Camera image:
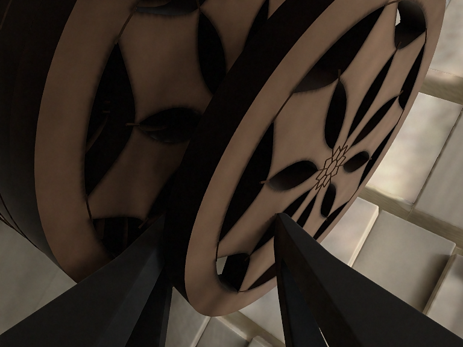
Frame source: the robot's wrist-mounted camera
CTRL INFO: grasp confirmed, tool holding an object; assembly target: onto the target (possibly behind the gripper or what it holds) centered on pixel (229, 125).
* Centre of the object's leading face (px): [309, 154]
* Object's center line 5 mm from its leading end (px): [320, 161]
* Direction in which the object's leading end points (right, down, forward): [-0.70, -0.52, 0.49]
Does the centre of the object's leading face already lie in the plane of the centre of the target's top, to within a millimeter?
No
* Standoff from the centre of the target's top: 23.8 mm
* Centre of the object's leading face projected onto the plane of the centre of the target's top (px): [257, 131]
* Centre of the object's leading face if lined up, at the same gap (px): [288, 151]
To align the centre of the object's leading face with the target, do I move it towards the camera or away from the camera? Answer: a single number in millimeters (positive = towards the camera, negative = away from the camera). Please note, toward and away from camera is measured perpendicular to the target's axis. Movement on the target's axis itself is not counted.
23.4
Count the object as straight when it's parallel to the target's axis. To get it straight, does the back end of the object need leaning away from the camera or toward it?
Away from the camera
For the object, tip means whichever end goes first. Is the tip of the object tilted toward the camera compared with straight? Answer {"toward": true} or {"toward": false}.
{"toward": false}
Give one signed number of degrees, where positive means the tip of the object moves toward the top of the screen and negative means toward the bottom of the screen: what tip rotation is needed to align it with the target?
-8
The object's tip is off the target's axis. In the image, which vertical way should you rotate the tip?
Down
